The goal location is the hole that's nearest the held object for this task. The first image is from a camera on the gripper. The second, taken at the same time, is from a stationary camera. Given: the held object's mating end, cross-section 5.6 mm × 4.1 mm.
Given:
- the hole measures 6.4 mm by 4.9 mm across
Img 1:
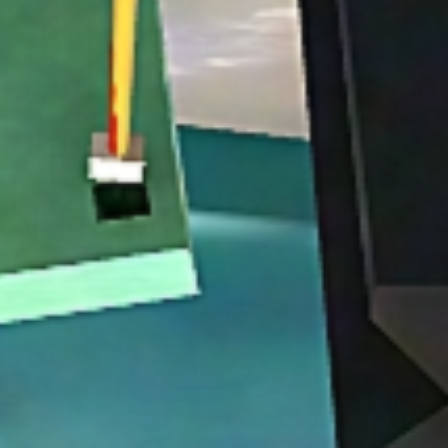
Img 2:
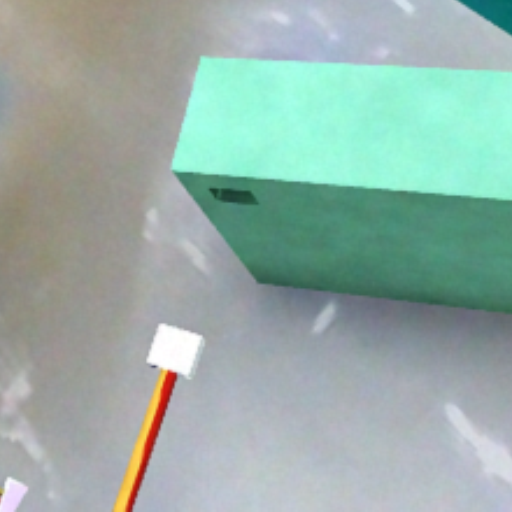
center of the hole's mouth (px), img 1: (121, 198)
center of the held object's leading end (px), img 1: (117, 165)
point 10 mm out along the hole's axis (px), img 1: (112, 169)
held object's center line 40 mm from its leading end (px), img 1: (121, 26)
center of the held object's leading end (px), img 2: (183, 331)
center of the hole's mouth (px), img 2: (234, 196)
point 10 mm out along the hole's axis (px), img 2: (217, 265)
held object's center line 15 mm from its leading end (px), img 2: (140, 451)
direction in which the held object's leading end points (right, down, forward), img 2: [0.31, -0.81, 0.49]
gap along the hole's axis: 20.0 mm
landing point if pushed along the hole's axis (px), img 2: (219, 186)
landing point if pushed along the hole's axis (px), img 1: (134, 223)
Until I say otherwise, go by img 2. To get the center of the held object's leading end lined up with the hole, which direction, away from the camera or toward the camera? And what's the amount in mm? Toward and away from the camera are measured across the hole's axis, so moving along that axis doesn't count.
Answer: away, 2.5 mm
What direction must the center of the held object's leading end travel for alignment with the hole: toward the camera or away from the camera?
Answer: away
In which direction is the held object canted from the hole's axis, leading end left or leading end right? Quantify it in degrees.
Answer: right, 6°
